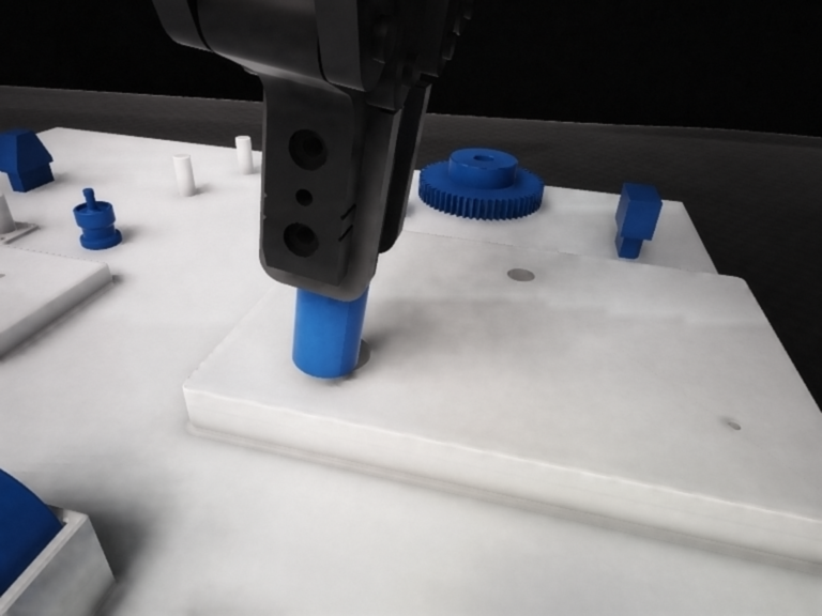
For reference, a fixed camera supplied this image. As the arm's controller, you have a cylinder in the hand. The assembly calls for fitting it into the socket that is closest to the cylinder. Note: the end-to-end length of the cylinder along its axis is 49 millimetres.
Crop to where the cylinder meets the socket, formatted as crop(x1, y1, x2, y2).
crop(280, 260, 480, 460)
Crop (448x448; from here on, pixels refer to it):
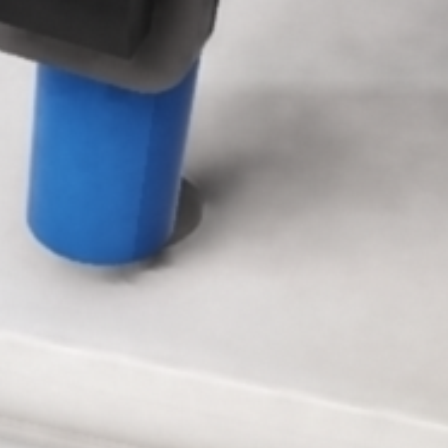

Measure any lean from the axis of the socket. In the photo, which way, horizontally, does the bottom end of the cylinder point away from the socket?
Left

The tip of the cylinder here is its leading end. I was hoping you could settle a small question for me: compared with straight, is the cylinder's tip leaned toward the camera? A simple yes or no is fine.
No

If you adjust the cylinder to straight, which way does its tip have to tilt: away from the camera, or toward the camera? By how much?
Toward the camera, 3 degrees

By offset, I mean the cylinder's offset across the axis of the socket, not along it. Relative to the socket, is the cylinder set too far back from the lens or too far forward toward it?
Too far forward toward the lens, 6.4 mm.

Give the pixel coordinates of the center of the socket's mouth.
(130, 207)

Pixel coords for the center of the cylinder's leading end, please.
(100, 219)

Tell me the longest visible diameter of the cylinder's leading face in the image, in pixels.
148

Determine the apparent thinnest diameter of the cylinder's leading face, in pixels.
94

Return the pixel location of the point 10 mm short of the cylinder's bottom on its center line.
(108, 147)

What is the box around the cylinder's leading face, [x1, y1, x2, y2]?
[26, 173, 173, 268]

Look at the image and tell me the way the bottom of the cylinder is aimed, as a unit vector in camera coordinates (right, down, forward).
[-0.18, 0.81, 0.56]

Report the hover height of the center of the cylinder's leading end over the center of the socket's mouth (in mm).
3.4

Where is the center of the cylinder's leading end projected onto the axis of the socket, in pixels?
(130, 183)

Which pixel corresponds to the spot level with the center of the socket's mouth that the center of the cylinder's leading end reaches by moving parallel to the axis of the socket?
(101, 243)

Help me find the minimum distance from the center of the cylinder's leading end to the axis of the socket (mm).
7.3
